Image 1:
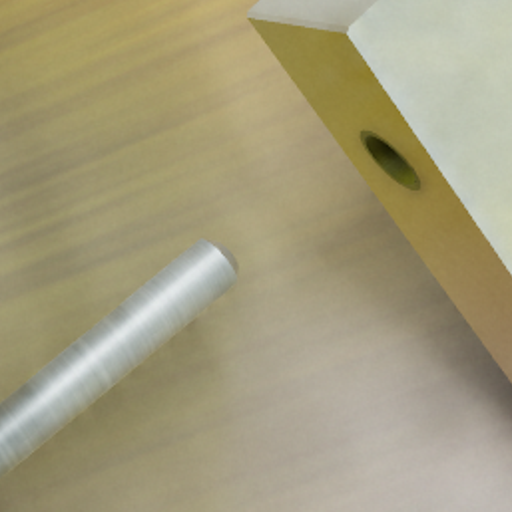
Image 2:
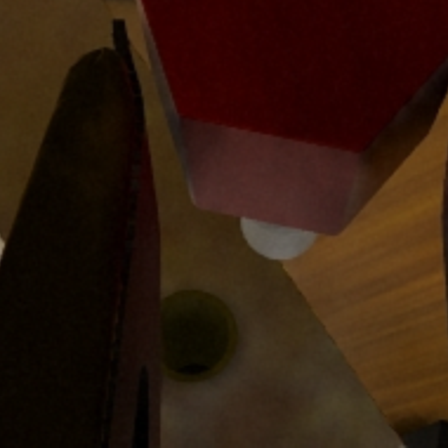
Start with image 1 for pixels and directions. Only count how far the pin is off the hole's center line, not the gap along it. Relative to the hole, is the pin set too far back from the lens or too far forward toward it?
Too far back from the lens, 9.6 mm.
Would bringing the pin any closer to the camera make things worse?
No
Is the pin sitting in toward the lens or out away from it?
out
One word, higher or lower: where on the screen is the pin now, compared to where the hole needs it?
higher
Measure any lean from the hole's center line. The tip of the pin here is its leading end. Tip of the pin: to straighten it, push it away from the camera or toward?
Toward
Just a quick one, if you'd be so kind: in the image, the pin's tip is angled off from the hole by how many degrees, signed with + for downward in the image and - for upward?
+3°
